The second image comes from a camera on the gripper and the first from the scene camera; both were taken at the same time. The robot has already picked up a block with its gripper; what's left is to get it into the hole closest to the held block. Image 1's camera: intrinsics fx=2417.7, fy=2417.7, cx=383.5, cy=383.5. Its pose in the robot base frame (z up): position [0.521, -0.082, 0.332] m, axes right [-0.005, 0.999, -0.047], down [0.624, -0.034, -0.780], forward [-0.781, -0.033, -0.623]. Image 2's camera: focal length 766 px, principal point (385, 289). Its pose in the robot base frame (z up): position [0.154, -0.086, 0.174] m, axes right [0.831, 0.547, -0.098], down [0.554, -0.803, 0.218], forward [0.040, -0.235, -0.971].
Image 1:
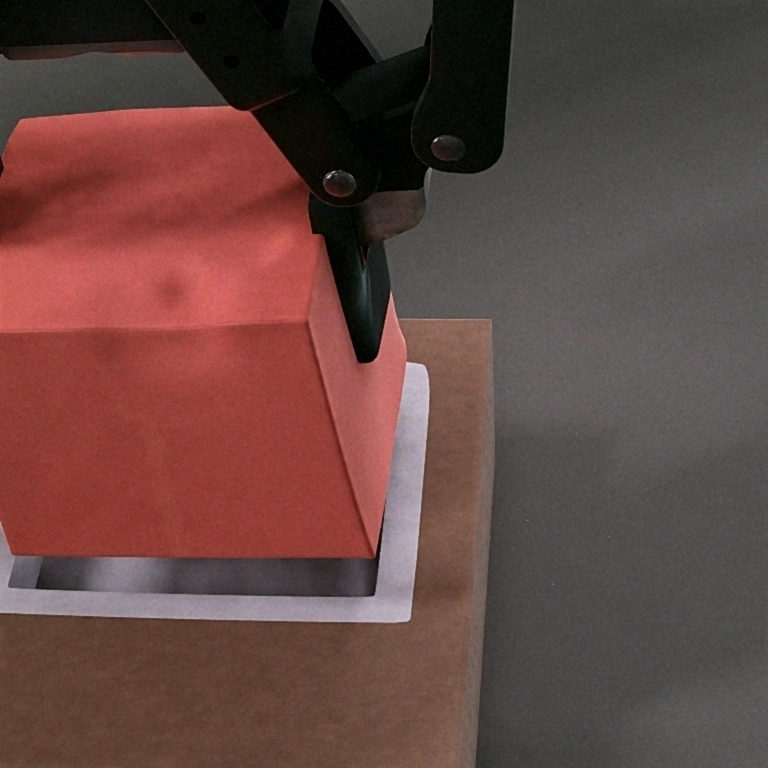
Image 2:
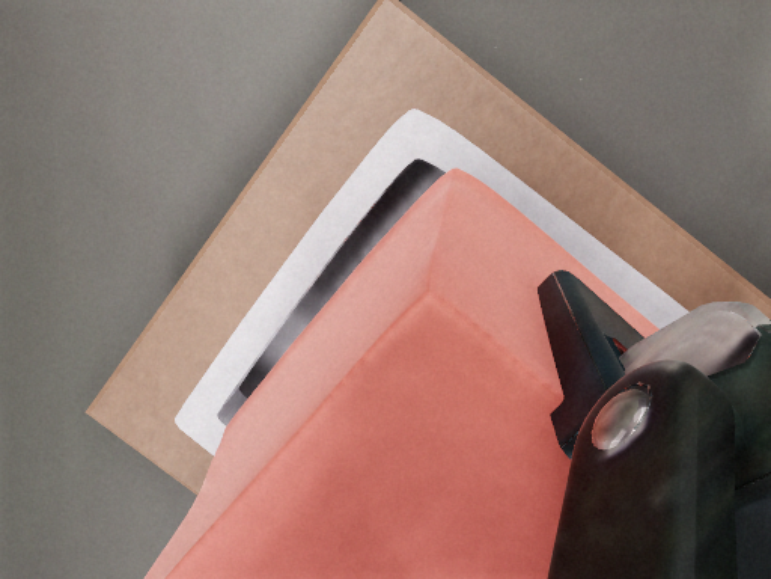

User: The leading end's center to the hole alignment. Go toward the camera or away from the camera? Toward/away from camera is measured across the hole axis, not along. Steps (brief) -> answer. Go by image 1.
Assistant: Image 1: leading end at (220, 444), hole at (212, 479)
Image 2: leading end at (463, 411), hole at (438, 388)
Let g be the gap along the axis, d the offset away from image 1's camera, and s the offset to the right in image 1
s ≈ 2.3 mm
In image 1 it looks 6.2 mm out along the axis: 0.76 g + 0.65 d = 6.2
In image 2 it looks 4.7 mm across the axis (right is positive): -0.93 d + 0.37 s = 4.7
Solving: g = 11.7 mm, d = -4.1 mm
Answer: away

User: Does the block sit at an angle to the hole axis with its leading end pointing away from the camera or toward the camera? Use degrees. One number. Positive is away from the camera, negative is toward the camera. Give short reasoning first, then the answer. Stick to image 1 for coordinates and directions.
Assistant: If it were straight, the block would be seen about 50° from end-on
It's seen about 49° from end-on
Its back end leans 50 - 49 = 1° toward the camera, so its leading end points away from the camera
Answer: 1

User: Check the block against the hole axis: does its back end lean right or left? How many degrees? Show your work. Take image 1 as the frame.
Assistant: Leading end at (220, 444)
50 mm back along its center line: (171, 226)
If it were straight, that would be at (194, 220)
The difference has a component of 23.1 px left
At about 5.9 px/mm, that's 23.1 / 5.9 = 3.9 mm
Its back end leans asin(3.9 / 50) = 4° that way, so its leading end points right
Answer: left, 4°

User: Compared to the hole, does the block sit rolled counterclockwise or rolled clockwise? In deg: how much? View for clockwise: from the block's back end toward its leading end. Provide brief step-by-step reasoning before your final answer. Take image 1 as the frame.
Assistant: Across its leading end, its midline runs from (48, 446) to (396, 442)
Matched to the hole, that would run from (46, 452) to (397, 437)
So it's rolled about 3° clockwise
Answer: clockwise, 3°
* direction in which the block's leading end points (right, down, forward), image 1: [0.12, 0.76, 0.64]
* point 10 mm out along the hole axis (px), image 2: (436, 407)
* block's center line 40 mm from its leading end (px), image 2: (458, 555)
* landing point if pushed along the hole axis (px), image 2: (463, 388)
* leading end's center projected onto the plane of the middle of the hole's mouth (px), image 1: (225, 492)
